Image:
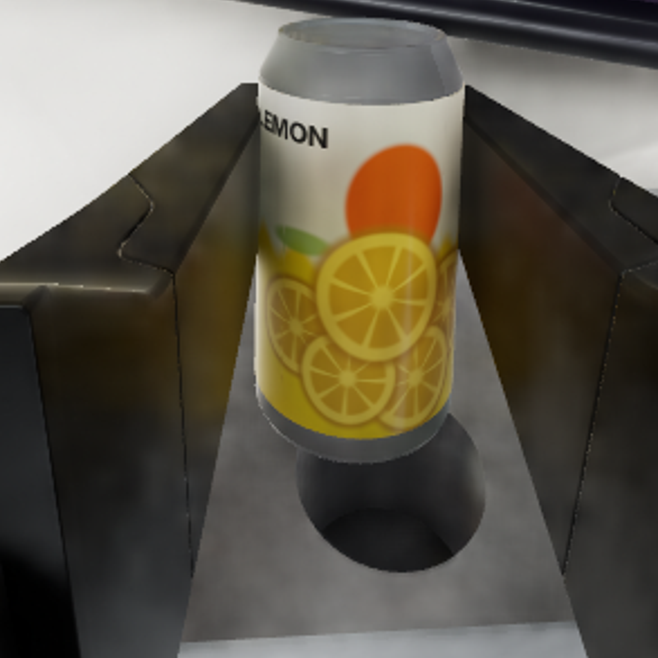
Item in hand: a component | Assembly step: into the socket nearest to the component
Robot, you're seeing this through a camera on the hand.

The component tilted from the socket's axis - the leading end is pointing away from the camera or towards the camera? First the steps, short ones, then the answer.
If it were straight, the component would be seen about 44° from end-on
It's seen about 54° from end-on
Its tail end leans 54 - 44 = 10° away from the camera, so its leading end points towards the camera
Final answer: towards
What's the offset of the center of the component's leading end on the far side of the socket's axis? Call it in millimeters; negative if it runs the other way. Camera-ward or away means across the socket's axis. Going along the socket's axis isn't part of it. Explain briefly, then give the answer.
Leading end at (352, 389), socket at (389, 467)
Gap along the axis ≈ 16.7 mm
Pushed straight in, it lands at (350, 478)
Its miss has a component of 16.0 px towards the camera
Scale that way ≈ 6.29 px/mm
Offset = 16.0 / 6.29 = 2.5 mm
Final answer: -2.5
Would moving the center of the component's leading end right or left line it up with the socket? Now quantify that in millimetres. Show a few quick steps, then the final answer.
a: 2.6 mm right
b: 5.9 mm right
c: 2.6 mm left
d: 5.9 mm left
Leading end at (352, 389), socket at (389, 467)
Gap along the axis ≈ 16.7 mm
Pushed straight in, it lands at (350, 478)
Its miss has a component of 39.0 px left
Scale that way ≈ 6.61 px/mm
Offset = 39.0 / 6.61 = 5.9 mm
Final answer: b
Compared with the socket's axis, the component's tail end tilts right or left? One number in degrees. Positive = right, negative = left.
-1
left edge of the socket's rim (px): (294, 456)
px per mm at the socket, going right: 6.6
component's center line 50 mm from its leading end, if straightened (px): (361, 69)
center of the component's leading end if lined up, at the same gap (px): (393, 379)
